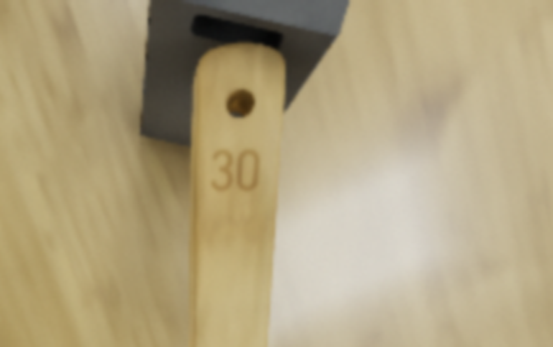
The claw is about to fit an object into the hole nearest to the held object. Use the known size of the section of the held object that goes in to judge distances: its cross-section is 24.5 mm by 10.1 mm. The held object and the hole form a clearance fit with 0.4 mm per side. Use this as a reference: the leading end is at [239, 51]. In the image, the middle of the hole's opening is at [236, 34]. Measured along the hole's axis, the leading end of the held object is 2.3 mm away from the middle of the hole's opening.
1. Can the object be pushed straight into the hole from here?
Not yet. Swing the object's rear end 13 deg left and 12 deg farther from the camera, pivoting on its leading end. Shift the object 2 mm left and 3 mm closer to the camera. Then slide it straight in.
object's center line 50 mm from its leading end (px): [230, 233]
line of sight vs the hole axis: 65 deg
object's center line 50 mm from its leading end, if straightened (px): [188, 241]
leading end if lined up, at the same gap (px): [233, 43]
